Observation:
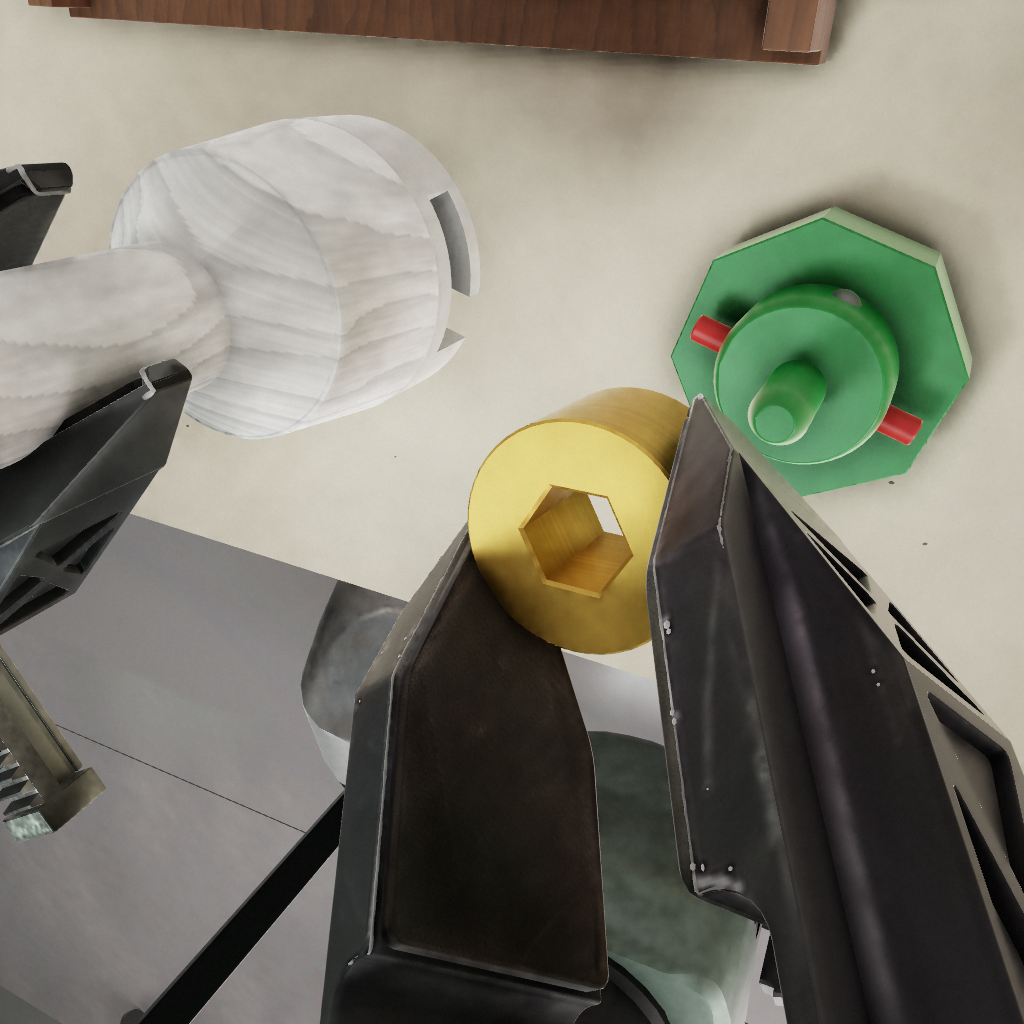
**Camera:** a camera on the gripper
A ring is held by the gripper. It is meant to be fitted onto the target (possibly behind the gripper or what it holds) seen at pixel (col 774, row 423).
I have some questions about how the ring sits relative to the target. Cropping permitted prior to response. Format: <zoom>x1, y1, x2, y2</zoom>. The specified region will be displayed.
<zoom>470, 290, 850, 670</zoom>
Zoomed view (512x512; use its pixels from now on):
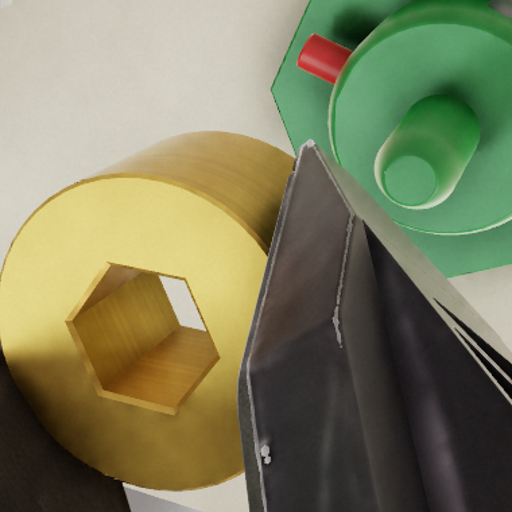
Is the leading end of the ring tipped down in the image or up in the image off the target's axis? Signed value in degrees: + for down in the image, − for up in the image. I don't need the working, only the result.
7
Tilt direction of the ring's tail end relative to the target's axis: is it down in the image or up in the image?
Up
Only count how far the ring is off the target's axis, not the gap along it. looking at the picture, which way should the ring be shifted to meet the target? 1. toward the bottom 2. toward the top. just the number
1
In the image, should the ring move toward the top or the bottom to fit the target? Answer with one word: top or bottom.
bottom
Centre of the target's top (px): (409, 180)
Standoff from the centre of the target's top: 33 mm
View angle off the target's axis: 23°
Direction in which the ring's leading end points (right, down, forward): [0.46, -0.30, 0.83]
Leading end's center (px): (218, 275)
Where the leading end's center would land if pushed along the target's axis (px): (321, 154)
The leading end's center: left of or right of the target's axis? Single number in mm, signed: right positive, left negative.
-10
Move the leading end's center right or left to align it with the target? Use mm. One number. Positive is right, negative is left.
10
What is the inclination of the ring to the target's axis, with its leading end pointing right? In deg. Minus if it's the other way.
2
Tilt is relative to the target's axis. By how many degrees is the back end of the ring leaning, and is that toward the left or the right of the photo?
2°, toward the left.
